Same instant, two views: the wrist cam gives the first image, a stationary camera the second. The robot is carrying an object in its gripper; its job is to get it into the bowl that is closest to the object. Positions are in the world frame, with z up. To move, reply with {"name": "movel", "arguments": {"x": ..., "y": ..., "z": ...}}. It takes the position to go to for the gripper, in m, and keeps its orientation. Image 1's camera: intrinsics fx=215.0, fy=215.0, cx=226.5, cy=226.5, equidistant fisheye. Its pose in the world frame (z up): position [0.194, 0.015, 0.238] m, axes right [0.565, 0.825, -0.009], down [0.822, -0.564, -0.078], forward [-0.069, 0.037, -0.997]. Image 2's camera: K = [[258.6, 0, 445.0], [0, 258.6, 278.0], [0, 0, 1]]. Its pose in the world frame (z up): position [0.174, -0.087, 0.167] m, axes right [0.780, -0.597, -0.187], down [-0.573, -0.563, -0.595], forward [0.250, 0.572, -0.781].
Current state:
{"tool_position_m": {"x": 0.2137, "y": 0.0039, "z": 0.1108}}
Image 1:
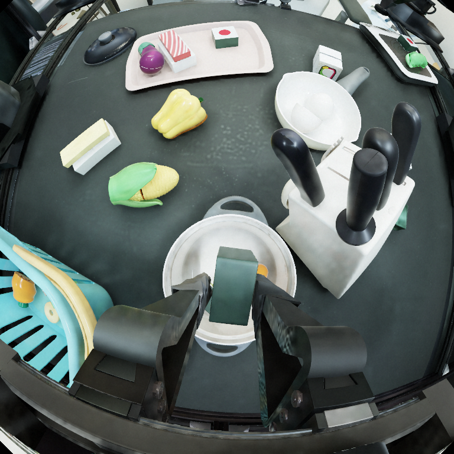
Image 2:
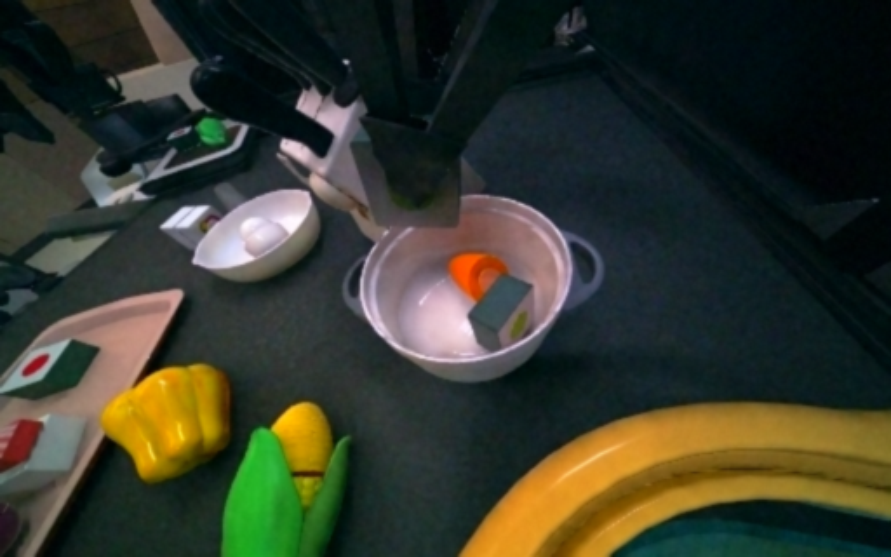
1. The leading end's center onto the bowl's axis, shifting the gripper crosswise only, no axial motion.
{"name": "movel", "arguments": {"x": 0.2233, "y": -0.0043, "z": 0.1108}}

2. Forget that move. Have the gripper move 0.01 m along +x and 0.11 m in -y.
{"name": "movel", "arguments": {"x": 0.2237, "y": -0.1061, "z": 0.1108}}
